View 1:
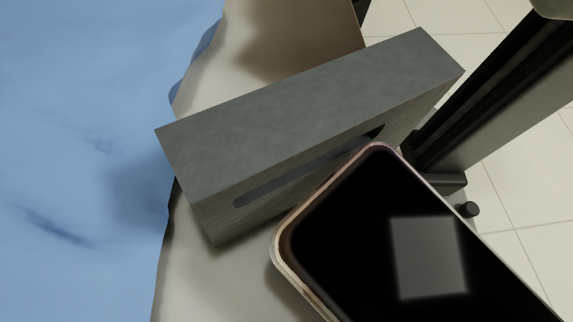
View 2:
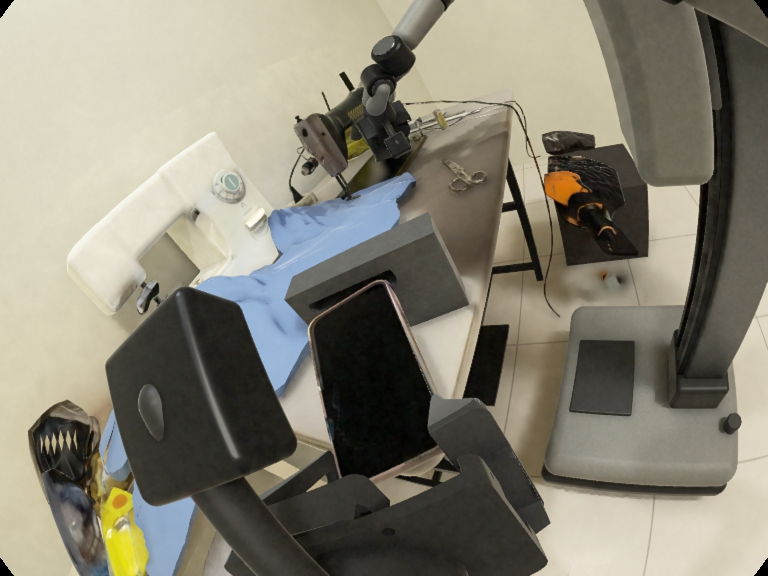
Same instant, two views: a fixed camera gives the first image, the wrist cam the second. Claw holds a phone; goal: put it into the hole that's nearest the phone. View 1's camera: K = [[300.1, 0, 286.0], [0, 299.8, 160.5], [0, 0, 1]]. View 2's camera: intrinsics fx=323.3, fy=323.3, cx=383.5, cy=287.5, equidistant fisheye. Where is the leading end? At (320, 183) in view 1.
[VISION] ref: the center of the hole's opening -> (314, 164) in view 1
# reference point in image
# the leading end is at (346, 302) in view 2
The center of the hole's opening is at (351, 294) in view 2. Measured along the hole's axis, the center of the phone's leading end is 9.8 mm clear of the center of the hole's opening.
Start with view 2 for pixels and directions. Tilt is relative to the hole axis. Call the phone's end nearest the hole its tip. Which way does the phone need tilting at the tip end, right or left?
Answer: Right
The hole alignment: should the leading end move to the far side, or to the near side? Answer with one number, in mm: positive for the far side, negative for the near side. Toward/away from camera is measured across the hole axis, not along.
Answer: -0.9
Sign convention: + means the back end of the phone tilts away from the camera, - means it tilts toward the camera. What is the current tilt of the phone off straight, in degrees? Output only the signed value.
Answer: -3
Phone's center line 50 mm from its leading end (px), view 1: (399, 265)
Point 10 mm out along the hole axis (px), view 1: (325, 181)
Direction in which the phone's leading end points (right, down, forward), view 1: [-0.68, -0.72, 0.14]
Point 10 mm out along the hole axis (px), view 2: (350, 301)
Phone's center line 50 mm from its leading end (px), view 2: (359, 345)
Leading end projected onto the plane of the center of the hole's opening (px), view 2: (347, 294)
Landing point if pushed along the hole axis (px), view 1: (309, 166)
